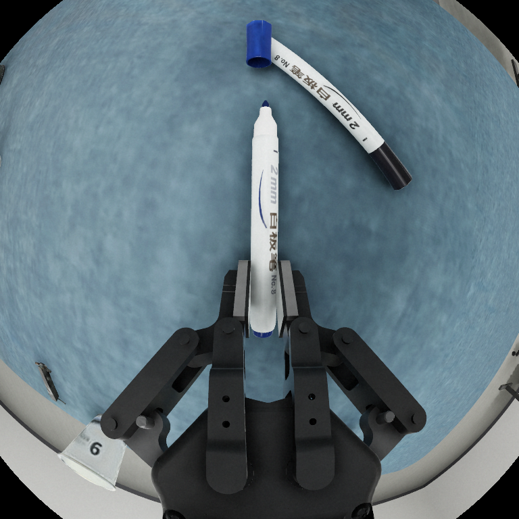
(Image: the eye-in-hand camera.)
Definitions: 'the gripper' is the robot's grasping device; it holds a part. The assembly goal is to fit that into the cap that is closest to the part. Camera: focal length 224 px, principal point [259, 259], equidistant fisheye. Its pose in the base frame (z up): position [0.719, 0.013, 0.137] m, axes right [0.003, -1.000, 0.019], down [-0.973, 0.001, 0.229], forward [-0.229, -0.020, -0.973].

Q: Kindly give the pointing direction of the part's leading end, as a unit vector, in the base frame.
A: [1.00, -0.01, -0.07]
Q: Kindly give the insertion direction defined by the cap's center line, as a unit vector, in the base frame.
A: [0.99, 0.00, 0.11]
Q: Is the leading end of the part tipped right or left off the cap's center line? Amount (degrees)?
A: 0°
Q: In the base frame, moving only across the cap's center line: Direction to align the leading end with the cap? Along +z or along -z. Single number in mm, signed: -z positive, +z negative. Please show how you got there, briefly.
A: Move right ≈ -4.0 mm, along [0.00, -1.00, 0.03]
Move farther from the camera ≈ -6.3 mm, along [0.11, -0.03, -0.99]
z: -4.0 × 0.03 + -6.3 × -0.99 = 6.1 mm
Answer: -6.1
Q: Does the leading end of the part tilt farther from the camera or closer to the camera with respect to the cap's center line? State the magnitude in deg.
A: Farther, 10°
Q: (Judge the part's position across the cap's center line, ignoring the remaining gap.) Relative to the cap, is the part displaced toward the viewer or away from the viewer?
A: Away from the viewer
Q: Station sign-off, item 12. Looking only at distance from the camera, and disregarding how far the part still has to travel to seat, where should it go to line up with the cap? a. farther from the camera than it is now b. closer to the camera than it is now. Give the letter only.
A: b
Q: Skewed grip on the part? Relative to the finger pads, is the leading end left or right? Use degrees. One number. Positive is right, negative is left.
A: 0
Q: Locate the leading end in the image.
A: [265, 100]
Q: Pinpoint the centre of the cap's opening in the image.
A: [258, 62]
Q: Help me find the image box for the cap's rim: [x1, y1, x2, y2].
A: [247, 57, 270, 67]
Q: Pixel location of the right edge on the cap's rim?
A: [270, 62]
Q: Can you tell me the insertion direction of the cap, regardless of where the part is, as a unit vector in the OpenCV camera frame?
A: [0.01, -0.94, -0.33]
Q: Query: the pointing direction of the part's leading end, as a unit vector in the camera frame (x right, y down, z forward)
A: [0.01, -0.99, -0.16]
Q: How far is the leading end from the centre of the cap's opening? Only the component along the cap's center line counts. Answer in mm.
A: 24.4 mm
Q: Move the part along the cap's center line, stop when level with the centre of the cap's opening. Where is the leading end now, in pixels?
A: [265, 67]
